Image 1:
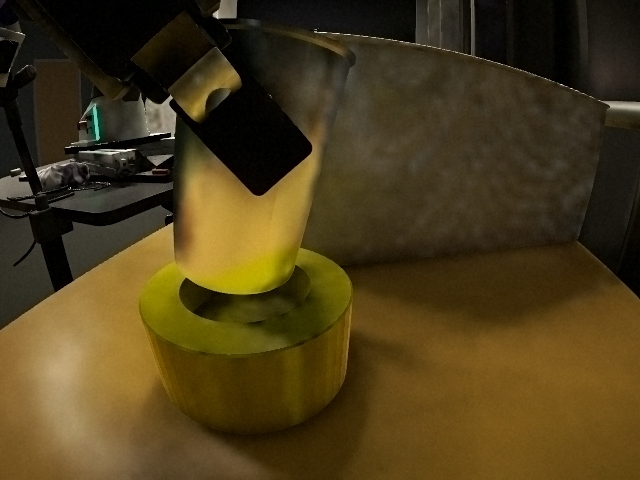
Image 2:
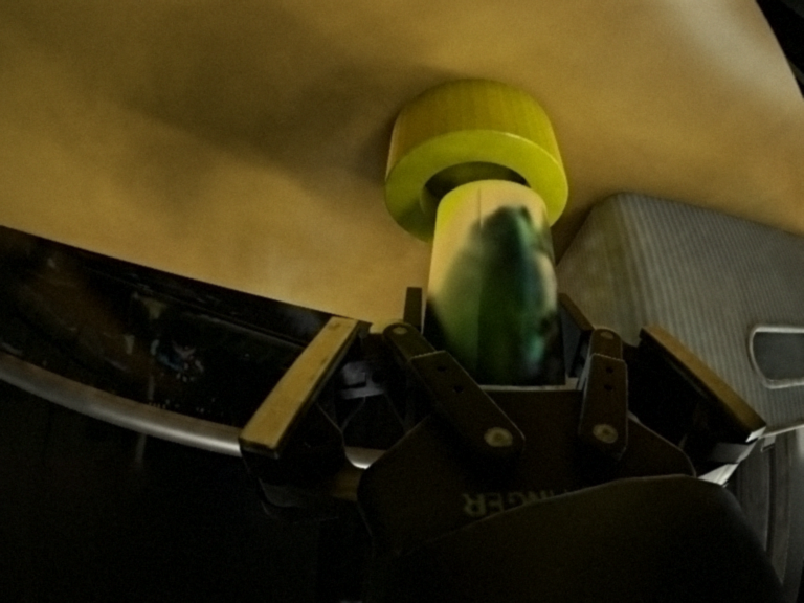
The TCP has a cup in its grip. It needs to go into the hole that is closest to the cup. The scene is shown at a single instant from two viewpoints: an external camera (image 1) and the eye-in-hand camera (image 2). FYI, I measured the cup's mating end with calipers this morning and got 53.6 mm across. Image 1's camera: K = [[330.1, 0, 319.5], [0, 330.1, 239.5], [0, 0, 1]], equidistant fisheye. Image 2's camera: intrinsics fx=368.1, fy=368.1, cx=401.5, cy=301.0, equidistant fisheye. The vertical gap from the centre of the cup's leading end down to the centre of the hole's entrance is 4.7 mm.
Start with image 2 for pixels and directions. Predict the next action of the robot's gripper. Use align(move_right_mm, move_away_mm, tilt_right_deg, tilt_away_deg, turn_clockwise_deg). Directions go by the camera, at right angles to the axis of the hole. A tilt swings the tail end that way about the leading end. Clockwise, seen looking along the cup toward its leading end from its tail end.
align(-7.3, 2.8, 2, -10, 0)
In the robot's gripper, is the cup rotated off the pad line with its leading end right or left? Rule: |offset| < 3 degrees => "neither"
neither
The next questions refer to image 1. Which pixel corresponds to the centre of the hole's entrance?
(244, 283)
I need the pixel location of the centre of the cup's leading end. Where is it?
(233, 267)
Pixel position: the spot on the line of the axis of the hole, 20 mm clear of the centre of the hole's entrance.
(240, 239)
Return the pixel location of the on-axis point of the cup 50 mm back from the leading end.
(248, 150)
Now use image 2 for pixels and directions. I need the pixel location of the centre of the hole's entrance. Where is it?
(476, 202)
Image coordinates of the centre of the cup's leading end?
(491, 205)
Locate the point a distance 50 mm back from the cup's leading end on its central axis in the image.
(492, 308)
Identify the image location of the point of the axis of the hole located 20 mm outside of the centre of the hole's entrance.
(478, 235)
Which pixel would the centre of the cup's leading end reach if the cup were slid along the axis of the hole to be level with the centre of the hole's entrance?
(491, 198)
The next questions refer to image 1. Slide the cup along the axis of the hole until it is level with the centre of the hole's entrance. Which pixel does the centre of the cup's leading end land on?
(234, 276)
